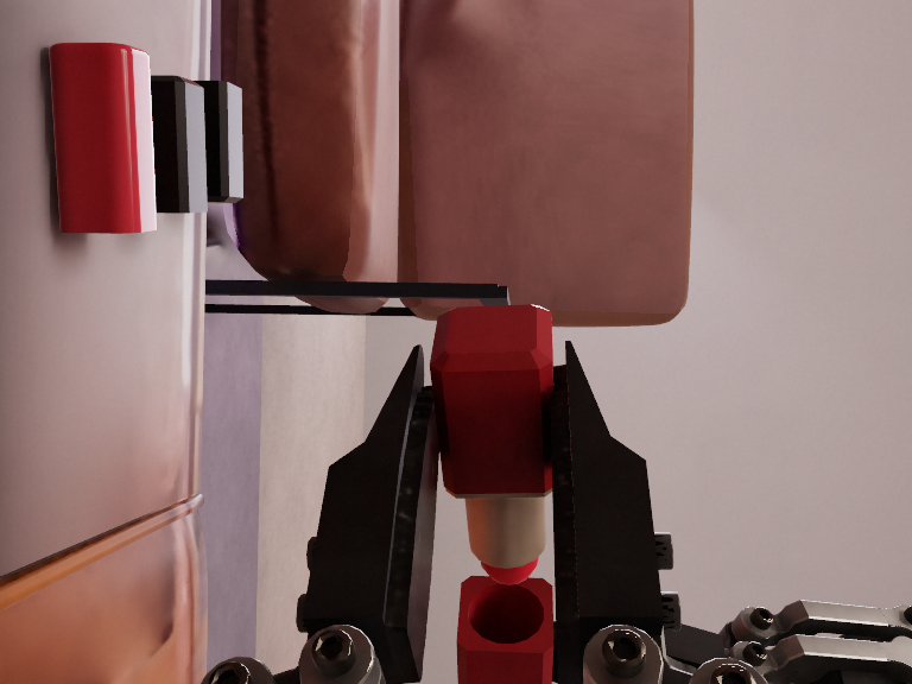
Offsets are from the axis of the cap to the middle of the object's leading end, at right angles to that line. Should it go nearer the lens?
No

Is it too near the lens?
Yes

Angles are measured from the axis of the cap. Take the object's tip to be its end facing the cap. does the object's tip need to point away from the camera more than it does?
yes

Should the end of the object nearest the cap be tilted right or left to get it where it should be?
left

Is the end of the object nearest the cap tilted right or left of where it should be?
right

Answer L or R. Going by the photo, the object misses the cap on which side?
R

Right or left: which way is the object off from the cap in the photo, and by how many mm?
Right, 0.9 mm
